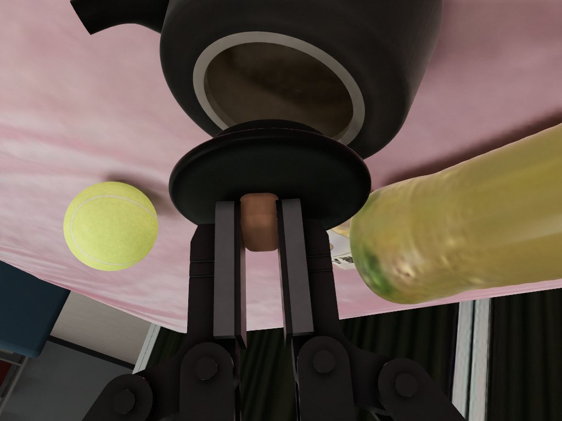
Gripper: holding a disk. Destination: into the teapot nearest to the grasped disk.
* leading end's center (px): [269, 162]
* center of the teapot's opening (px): [277, 104]
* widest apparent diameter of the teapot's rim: 155 px
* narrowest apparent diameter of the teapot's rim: 102 px
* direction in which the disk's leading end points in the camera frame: [-0.03, -0.87, 0.49]

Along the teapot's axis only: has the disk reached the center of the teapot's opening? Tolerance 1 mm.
no
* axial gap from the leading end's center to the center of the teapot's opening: 0.0212 m
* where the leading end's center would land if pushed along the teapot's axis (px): [285, 111]
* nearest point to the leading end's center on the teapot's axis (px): [260, 155]

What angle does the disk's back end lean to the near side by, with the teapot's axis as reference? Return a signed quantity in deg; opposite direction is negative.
+3

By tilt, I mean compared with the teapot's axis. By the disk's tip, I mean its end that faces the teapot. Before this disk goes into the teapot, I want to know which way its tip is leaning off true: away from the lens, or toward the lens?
Away from the lens

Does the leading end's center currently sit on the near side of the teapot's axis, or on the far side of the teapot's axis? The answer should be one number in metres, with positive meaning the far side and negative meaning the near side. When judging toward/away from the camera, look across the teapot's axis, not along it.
+0.0019

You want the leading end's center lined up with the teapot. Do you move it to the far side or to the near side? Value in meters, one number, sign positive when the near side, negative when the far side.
+0.0019

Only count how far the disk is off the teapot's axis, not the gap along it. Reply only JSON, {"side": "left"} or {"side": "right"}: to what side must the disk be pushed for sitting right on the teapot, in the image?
{"side": "left"}

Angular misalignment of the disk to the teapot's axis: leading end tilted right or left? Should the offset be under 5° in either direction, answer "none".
left

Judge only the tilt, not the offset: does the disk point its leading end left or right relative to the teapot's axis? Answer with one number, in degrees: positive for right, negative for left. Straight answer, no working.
-15
